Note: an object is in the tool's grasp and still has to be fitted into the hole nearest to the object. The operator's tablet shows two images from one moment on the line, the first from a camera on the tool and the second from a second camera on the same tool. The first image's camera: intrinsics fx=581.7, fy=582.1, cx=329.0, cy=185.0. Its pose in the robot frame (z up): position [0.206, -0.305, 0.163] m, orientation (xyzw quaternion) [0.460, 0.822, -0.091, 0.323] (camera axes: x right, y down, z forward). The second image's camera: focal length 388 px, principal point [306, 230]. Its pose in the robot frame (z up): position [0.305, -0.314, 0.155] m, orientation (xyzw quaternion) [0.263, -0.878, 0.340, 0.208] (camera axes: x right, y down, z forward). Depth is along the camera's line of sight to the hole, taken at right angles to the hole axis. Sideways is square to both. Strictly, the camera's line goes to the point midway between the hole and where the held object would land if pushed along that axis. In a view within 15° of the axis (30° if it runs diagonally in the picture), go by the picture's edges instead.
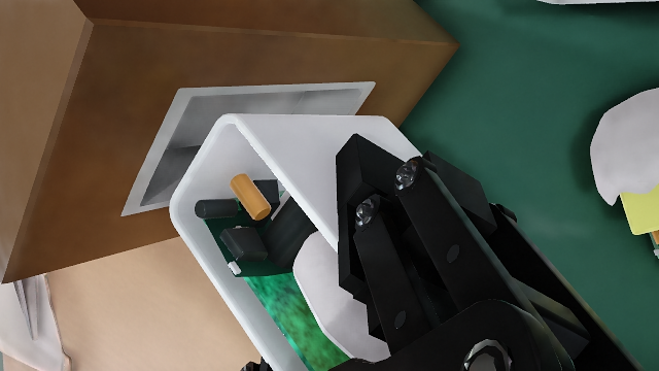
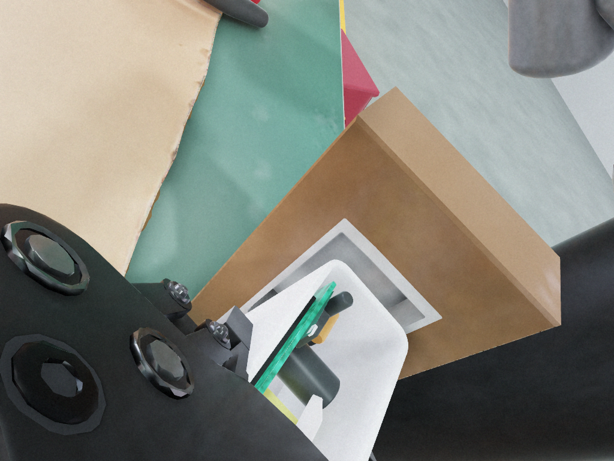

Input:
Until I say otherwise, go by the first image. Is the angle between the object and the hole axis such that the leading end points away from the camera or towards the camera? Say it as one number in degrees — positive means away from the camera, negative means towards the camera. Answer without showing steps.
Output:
1
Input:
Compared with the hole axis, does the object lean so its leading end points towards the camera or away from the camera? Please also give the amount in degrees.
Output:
away, 1°
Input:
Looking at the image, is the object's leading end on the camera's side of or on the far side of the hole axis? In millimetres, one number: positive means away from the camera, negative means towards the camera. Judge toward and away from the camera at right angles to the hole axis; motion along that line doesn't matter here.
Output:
2.5
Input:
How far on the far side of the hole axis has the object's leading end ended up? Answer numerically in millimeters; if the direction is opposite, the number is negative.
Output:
2.5
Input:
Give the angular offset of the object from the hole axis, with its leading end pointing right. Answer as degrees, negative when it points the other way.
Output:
1
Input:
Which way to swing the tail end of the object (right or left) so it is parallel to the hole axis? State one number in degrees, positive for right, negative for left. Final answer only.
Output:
1
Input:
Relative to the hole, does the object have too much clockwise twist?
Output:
Yes.
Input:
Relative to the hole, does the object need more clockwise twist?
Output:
No.
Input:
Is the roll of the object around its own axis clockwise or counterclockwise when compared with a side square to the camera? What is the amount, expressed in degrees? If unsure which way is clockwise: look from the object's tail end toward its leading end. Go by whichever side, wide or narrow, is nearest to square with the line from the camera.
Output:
counterclockwise, 32°
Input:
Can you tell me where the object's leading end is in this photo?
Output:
[283, 153]
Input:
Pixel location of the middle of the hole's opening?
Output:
[262, 141]
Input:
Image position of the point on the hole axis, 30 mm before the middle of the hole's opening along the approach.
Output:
[340, 235]
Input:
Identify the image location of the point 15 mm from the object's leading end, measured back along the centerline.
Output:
[320, 199]
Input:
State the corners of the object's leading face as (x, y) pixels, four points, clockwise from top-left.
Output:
[222, 108], [377, 112], [323, 183], [164, 205]
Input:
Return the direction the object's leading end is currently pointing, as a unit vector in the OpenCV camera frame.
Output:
[-0.60, -0.71, 0.37]
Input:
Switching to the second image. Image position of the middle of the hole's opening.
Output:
[321, 313]
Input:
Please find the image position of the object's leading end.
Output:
[309, 327]
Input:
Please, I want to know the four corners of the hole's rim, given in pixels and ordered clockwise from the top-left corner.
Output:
[245, 310], [342, 230], [426, 316], [307, 372]
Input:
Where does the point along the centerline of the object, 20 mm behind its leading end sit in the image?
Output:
[274, 378]
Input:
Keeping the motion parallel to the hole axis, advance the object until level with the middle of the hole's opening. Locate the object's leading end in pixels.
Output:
[316, 317]
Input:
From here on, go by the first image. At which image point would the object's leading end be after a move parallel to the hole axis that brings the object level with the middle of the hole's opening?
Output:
[272, 140]
